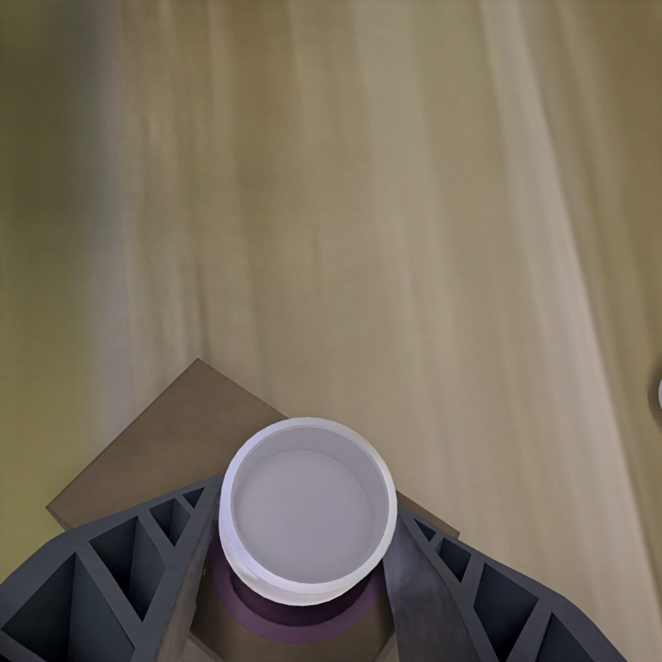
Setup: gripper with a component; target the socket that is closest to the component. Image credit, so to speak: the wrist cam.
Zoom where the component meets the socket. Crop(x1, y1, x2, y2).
crop(150, 350, 450, 650)
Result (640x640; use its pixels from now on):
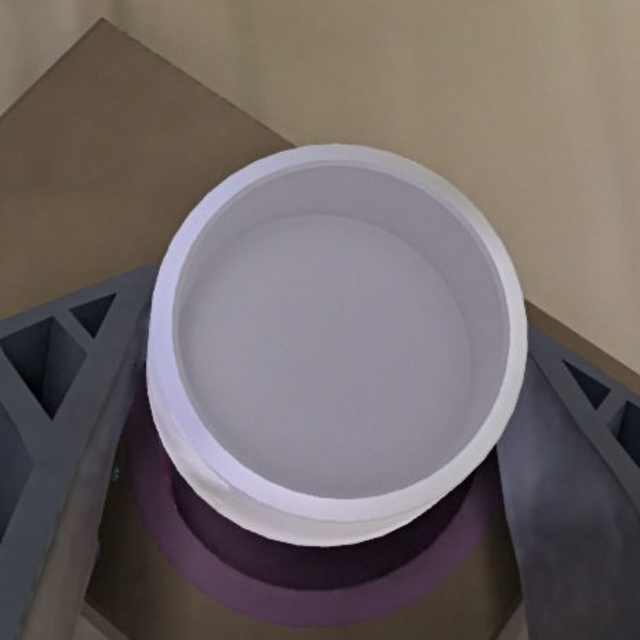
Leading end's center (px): (320, 365)
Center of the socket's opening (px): (320, 421)
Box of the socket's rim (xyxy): [159, 271, 482, 590]
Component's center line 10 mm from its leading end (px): (336, 335)
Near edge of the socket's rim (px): (344, 588)
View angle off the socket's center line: 20°
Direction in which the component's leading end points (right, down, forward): [-0.16, 0.46, 0.88]
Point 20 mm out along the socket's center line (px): (307, 335)
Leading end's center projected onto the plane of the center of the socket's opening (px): (332, 452)

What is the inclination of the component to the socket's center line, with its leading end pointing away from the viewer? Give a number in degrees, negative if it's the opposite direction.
10

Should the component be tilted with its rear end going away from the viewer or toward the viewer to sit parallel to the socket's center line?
Away

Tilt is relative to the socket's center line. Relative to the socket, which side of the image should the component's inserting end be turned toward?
Right

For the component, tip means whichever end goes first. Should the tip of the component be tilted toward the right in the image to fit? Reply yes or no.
yes

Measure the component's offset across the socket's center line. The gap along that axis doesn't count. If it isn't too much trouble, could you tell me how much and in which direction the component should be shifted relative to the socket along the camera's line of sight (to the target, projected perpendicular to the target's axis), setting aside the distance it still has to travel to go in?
3.0 mm away from the camera

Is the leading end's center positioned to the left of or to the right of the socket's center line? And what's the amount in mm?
0.7 mm right

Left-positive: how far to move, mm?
0.7 mm
